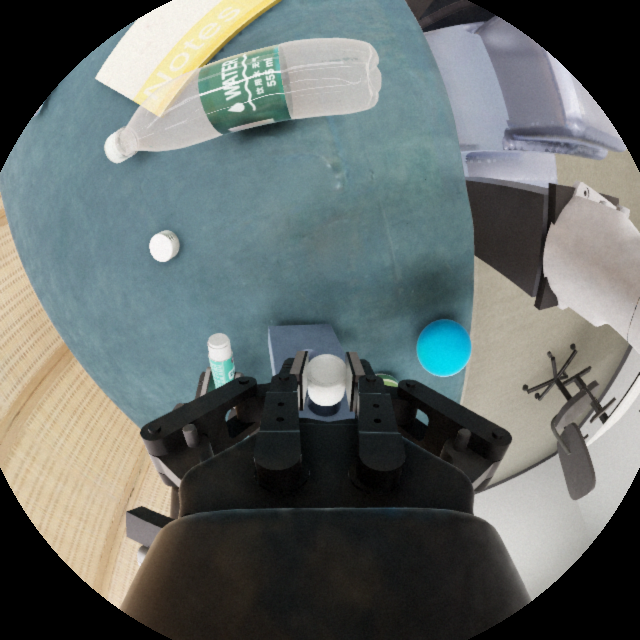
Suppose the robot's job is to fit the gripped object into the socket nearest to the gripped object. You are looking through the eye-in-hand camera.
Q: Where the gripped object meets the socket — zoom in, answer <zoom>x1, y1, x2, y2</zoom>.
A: <zoom>270, 340, 380, 450</zoom>
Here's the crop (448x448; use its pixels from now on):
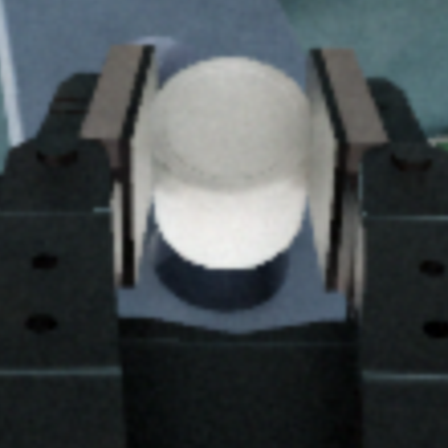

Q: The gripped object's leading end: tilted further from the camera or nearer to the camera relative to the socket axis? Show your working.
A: Leading end at [229, 203]
20 mm back along its center line: [230, 139]
If it were straight, that would be at [248, 120]
The difference has a component of 19.2 px nearer to the camera
At about 4.53 px/mm, that's 19.2 / 4.53 = 4.2 mm
Its rear end leans asin(4.2 / 20) = 12° that way, so its leading end points further from the camera
=> further

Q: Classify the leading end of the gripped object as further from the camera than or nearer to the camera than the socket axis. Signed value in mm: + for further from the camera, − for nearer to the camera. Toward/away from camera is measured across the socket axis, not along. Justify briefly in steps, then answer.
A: Leading end at [229, 203], socket at [220, 254]
Gap along the axis ≈ 18.6 mm
Pushed straight in, it lands at [214, 268]
Its miss has a component of 14.5 px nearer to the camera
Scale that way ≈ 4.25 px/mm
Offset = 14.5 / 4.25 = 3.4 mm
=> -3.4

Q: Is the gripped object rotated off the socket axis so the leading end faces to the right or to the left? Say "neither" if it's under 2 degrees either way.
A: right

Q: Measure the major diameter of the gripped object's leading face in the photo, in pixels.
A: 149 px

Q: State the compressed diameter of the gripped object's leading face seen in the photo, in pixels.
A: 127 px

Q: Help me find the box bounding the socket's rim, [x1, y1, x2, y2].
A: [149, 201, 288, 312]

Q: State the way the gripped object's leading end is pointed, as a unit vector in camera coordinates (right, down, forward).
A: [0.01, 0.72, 0.69]
